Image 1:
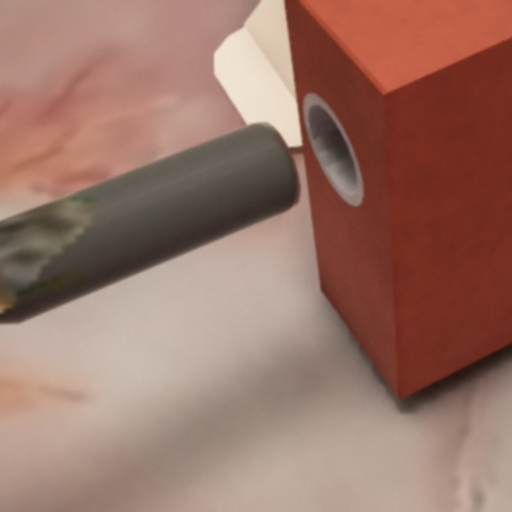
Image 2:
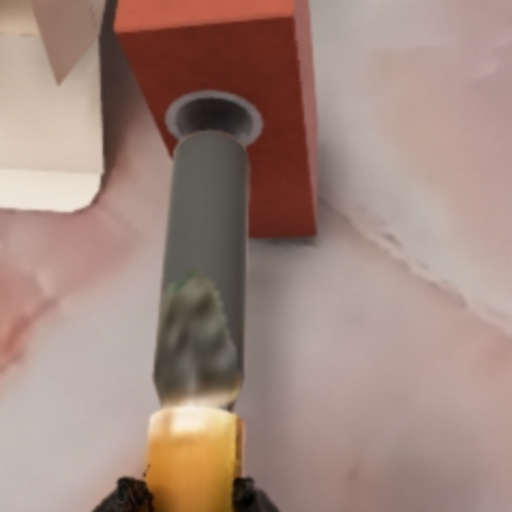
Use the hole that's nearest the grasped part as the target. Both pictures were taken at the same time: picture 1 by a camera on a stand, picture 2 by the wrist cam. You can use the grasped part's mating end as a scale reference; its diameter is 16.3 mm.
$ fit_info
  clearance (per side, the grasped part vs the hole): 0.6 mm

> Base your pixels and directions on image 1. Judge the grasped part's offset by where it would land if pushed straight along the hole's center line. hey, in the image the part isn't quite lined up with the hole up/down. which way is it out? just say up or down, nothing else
up
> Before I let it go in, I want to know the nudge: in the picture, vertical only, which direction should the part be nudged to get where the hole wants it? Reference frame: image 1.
Down
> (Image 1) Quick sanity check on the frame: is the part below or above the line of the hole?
Above
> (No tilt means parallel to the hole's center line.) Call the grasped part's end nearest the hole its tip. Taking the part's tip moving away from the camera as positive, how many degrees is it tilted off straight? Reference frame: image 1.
7°
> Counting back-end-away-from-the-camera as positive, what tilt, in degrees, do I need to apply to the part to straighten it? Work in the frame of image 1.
7 degrees
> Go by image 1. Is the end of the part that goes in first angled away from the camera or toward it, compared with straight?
away
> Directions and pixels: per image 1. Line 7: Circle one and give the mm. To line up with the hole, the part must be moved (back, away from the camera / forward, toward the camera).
Back, away from the camera, 3.2 mm
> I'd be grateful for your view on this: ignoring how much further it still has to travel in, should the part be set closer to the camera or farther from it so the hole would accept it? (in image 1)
farther
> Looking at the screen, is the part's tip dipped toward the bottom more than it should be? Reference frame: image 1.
Yes
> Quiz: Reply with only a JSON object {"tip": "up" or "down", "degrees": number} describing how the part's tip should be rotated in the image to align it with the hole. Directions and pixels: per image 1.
{"tip": "up", "degrees": 2}
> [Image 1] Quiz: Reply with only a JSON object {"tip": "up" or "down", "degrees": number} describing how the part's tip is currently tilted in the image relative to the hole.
{"tip": "down", "degrees": 2}
